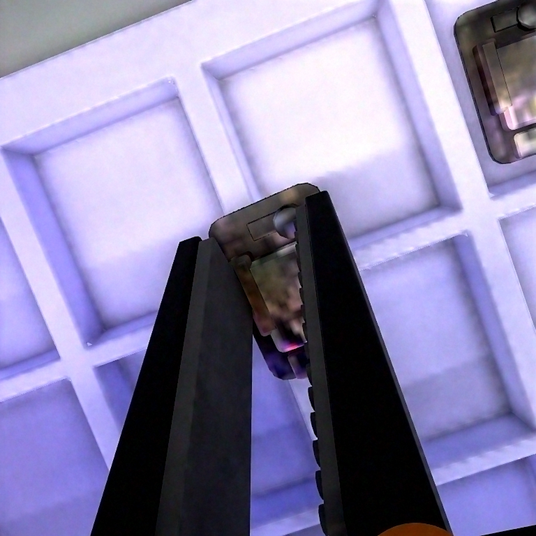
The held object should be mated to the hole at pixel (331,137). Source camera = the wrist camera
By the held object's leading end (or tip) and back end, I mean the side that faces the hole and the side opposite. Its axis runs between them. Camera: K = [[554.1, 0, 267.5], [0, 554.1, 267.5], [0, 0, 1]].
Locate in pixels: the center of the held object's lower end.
(295, 284)
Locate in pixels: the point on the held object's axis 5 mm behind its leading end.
(293, 291)
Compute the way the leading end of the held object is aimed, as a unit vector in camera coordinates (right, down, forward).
[0.12, -0.24, 0.96]
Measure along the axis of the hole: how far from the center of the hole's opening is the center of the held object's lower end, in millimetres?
Hard to tell from nearly end-on: probably 15 to 30 mm. A look from the side would help.
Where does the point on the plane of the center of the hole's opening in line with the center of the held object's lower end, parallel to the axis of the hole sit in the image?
(295, 273)
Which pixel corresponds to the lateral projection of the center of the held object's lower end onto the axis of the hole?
(337, 128)
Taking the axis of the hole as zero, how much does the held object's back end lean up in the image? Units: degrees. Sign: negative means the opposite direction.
-7
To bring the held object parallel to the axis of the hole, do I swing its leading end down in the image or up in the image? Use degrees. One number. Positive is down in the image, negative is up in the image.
7
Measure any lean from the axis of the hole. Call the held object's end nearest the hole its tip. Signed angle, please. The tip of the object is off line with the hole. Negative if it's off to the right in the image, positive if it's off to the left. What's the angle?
-4°
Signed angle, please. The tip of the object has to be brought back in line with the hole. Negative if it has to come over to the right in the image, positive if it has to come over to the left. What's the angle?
4°
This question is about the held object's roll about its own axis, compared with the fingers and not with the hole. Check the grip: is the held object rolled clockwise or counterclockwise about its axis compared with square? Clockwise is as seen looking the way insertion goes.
counterclockwise
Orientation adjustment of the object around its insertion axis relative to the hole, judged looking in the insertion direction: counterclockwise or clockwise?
clockwise
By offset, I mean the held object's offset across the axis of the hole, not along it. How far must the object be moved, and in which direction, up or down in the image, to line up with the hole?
33.2 mm up
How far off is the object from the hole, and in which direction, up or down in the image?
33.2 mm down
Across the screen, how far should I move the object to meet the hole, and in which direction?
8.6 mm to the right
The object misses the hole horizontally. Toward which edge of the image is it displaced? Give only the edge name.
left
